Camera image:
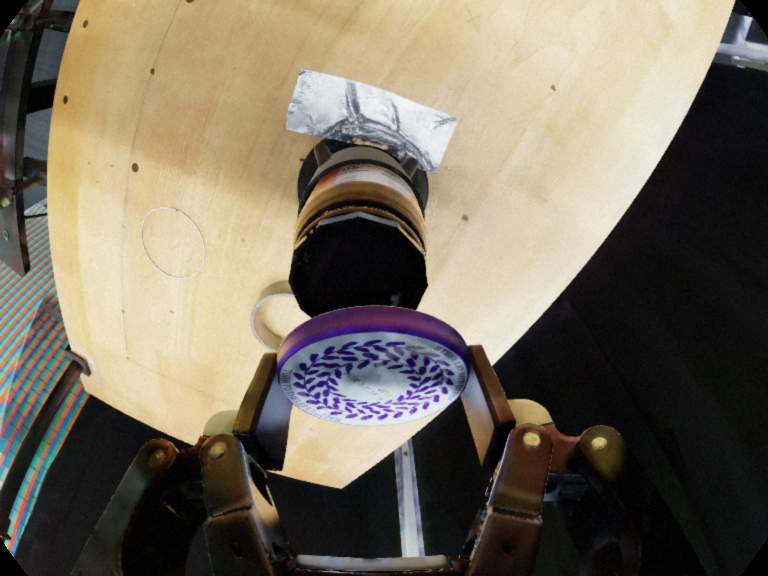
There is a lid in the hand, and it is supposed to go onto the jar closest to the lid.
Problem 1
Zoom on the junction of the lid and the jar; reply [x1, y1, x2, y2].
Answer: [250, 170, 560, 480]
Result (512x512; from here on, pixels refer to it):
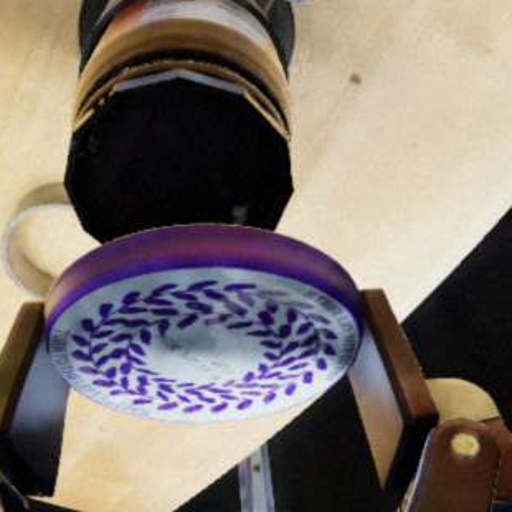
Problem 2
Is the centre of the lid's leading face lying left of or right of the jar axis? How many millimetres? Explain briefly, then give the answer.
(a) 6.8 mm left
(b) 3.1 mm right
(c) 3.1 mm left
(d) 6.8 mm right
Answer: Leading end at (203, 331), jar at (177, 187)
Gap along the axis ≈ 39.6 mm
Pushed straight on, it lands at (202, 219)
Its miss has a component of 25.8 px right
Scale that way ≈ 3.81 px/mm
Offset = 25.8 / 3.81 = 6.8 mm
Answer: d
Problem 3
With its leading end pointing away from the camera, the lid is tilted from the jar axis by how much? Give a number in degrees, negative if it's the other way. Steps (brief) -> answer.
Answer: If it were straight, the lid would be seen about 49° from end-on
It's seen about 58° from end-on
Its rear end leans 58 - 49 = 9° away from the camera, so its leading end points toward the camera
Answer: -9
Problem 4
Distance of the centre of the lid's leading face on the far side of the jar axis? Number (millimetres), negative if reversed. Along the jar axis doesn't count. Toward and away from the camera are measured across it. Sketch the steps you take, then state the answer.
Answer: Leading end at (203, 331), jar at (177, 187)
Gap along the axis ≈ 39.6 mm
Pushed straight on, it lands at (202, 219)
Its miss has a component of 30.7 px away from the camera
Scale that way ≈ 3.12 px/mm
Offset = 30.7 / 3.12 = 9.8 mm
Answer: 9.8
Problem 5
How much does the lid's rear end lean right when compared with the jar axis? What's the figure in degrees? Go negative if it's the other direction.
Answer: 1
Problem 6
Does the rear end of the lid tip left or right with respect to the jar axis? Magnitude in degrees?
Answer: 1 deg right
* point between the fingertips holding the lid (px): (204, 313)
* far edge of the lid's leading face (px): (198, 397)
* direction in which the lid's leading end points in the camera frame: [-0.04, -0.68, 0.73]
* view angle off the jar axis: 33 deg
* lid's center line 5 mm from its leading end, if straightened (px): (203, 350)
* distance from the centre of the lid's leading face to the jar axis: 12.0 mm
